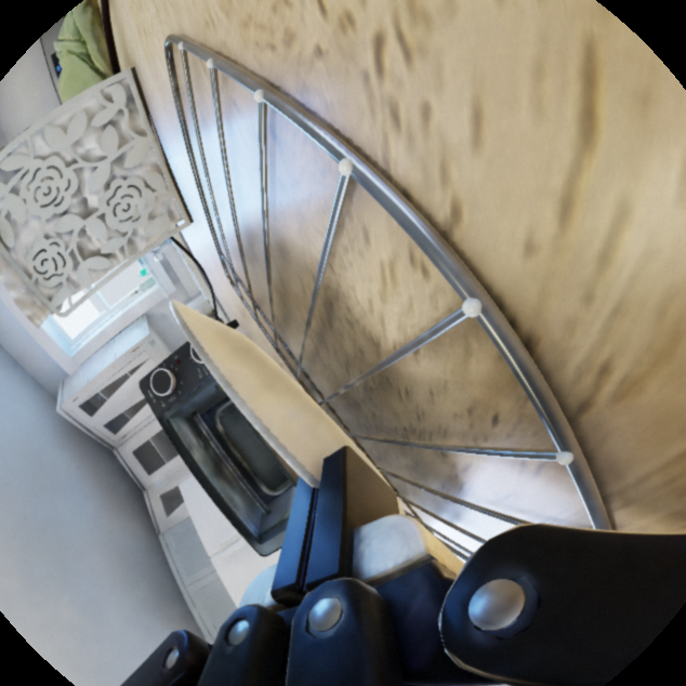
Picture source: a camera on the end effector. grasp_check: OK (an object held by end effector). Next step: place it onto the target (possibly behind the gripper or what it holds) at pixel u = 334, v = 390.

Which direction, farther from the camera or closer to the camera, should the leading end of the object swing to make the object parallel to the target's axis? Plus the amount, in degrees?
0 degrees

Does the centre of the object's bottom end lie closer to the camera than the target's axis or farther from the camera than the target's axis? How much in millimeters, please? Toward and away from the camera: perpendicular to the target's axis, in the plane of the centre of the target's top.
Can't tell exactly from this view: somewhere between 26 mm farther and 36 mm farther. A closer look or another angle would help.

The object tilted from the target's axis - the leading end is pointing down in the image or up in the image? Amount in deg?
6 degrees up

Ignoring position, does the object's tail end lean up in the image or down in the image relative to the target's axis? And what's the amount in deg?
6 degrees down
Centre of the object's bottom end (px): (316,417)
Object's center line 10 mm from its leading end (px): (301,431)
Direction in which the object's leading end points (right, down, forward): [0.71, -0.64, 0.30]
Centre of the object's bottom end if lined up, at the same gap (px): (314,405)
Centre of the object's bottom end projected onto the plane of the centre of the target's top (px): (332,405)
